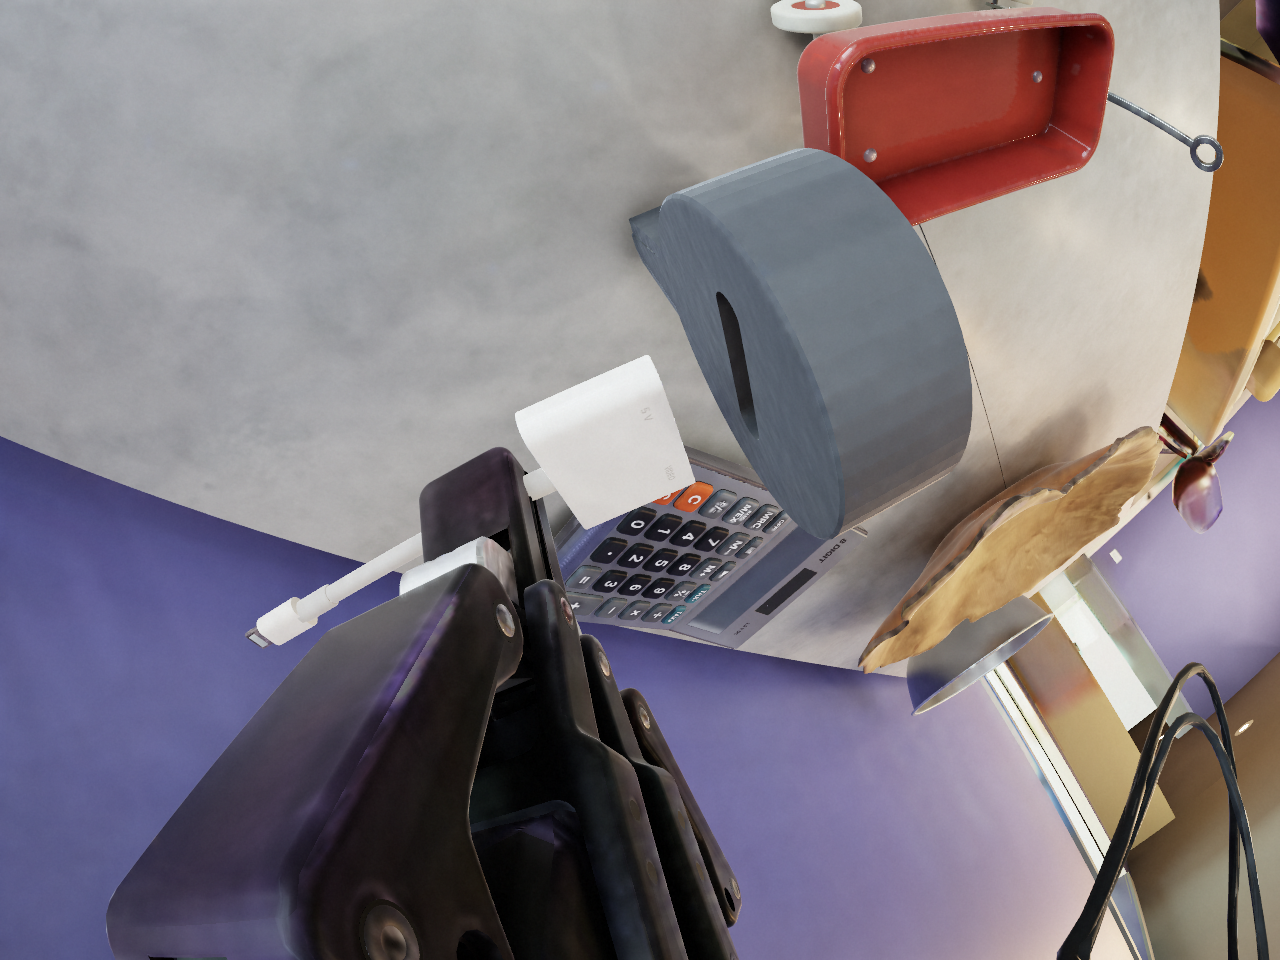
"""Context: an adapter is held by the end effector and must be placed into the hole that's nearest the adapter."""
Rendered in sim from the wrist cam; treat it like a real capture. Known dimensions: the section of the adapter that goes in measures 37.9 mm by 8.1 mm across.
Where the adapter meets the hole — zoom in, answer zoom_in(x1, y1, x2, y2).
zoom_in(100, 50, 880, 830)
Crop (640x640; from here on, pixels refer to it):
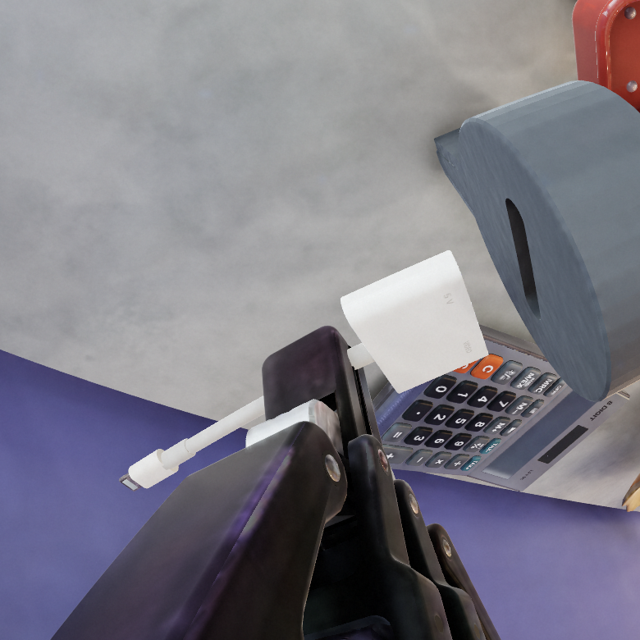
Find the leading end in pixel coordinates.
[471, 307]
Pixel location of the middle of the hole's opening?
[524, 264]
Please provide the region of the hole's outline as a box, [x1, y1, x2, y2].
[506, 198, 540, 320]
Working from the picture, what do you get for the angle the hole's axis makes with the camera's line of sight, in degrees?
76.1
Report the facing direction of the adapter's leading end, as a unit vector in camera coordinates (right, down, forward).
[0.92, -0.40, -0.03]
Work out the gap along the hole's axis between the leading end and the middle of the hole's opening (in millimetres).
15.9
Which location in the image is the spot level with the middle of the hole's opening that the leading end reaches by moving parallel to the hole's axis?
[529, 279]
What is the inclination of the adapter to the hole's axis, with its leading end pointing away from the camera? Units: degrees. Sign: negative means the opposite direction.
-3.0
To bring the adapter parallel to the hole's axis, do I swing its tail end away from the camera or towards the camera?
towards
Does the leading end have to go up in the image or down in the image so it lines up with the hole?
up
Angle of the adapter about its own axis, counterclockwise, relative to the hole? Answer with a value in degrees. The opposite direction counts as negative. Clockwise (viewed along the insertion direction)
-3.1
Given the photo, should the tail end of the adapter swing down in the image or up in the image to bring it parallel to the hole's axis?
down
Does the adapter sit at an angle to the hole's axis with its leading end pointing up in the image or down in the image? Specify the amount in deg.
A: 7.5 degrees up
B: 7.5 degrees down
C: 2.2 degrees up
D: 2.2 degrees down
D
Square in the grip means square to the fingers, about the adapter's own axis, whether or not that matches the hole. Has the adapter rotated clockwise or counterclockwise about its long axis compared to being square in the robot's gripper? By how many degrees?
4.1 degrees clockwise
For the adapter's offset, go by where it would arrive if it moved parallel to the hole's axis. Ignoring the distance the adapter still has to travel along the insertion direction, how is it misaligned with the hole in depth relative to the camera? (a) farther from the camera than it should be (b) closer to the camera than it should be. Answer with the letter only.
a
